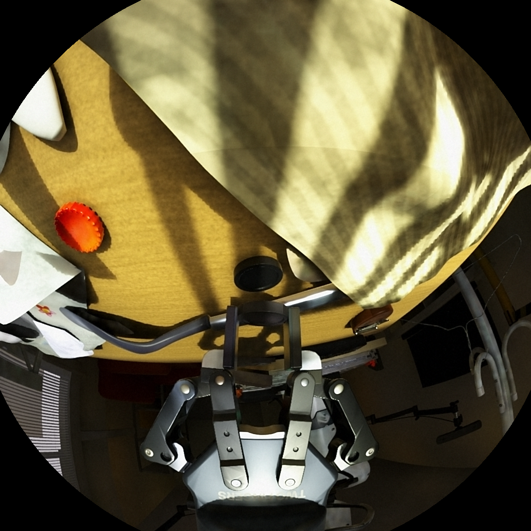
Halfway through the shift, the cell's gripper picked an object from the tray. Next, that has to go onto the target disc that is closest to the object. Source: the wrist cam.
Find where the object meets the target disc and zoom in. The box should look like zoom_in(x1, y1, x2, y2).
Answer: zoom_in(220, 260, 320, 360)
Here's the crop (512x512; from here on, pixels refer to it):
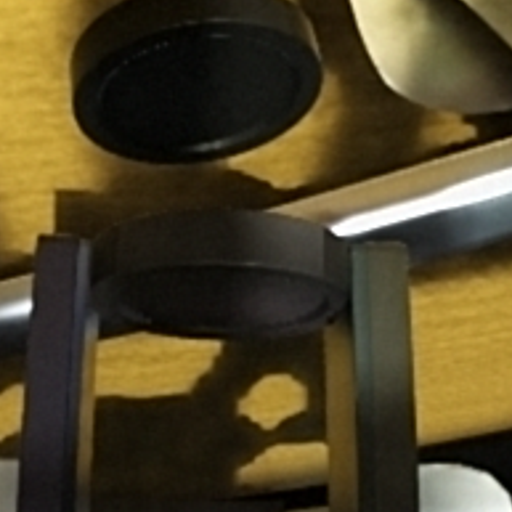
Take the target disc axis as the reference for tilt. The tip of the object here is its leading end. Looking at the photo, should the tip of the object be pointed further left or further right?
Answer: It should be pointed further left.
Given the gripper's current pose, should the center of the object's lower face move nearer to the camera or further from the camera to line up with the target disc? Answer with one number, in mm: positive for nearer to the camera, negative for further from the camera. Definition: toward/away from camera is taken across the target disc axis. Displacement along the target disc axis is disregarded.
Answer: 5.8
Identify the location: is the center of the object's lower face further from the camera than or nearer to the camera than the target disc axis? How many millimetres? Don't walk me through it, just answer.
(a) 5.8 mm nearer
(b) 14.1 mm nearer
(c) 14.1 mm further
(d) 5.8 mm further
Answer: d
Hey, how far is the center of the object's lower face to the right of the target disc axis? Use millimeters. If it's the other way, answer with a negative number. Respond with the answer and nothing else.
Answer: -0.6
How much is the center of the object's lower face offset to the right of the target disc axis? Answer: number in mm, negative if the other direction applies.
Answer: -0.6
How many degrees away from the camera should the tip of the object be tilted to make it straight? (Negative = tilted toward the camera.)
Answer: 5°
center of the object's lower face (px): [221, 256]
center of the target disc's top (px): [199, 100]
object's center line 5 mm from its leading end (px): [220, 295]
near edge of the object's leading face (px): [210, 206]
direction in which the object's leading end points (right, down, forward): [0.01, -0.85, 0.53]
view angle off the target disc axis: 57°
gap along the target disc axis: 19.0 mm
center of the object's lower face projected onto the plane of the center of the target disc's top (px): [199, 125]
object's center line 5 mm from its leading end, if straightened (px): [227, 293]
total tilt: 11°
